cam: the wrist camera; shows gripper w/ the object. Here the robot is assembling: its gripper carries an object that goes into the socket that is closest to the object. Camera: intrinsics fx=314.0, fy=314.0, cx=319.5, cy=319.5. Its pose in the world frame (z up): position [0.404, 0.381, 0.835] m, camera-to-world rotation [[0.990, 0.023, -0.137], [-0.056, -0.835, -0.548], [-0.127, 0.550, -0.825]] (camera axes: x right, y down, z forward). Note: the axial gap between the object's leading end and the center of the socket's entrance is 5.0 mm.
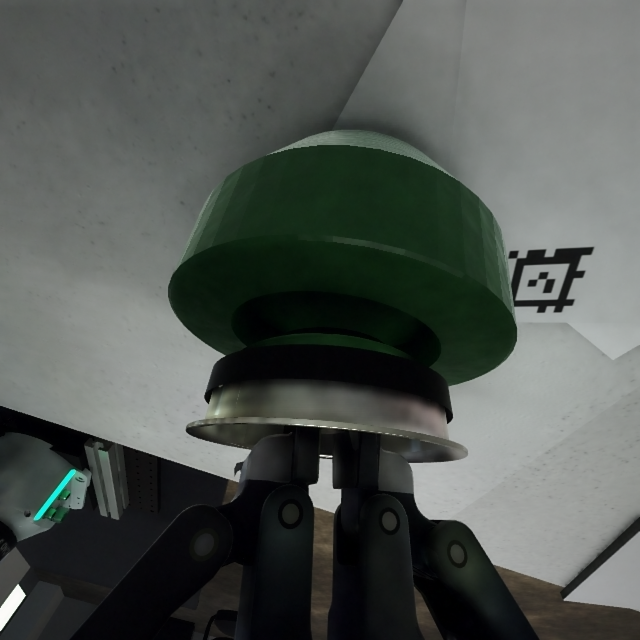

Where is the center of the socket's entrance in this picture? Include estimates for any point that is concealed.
(332,347)
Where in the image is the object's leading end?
(330,353)
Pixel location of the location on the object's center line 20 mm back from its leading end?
(326,410)
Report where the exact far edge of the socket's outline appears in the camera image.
(327,376)
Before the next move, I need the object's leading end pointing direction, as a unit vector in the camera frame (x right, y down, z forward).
[0.08, -0.88, 0.46]
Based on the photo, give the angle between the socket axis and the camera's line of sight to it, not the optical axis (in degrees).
68
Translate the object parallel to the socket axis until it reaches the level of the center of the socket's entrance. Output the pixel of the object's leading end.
(332,340)
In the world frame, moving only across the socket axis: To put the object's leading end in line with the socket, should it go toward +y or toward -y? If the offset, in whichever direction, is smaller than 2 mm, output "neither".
-y
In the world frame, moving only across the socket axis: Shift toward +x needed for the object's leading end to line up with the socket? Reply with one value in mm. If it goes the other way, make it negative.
0
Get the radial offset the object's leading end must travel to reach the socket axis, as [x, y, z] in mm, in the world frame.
[-0.4, -5.0, -2.8]
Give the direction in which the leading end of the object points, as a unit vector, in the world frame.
[0.00, 0.48, -0.88]
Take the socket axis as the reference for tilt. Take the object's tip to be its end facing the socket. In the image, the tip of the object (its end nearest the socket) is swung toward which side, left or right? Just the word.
left
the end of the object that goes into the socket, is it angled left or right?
left
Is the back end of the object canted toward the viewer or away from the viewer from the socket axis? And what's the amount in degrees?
1° toward
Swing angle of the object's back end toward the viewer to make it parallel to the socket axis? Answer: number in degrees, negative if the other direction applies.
-1
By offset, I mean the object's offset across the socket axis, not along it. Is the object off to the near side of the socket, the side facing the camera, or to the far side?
near
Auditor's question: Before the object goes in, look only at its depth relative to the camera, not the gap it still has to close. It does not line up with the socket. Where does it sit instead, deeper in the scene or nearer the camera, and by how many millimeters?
Nearer the camera, 6 mm
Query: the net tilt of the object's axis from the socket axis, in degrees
4
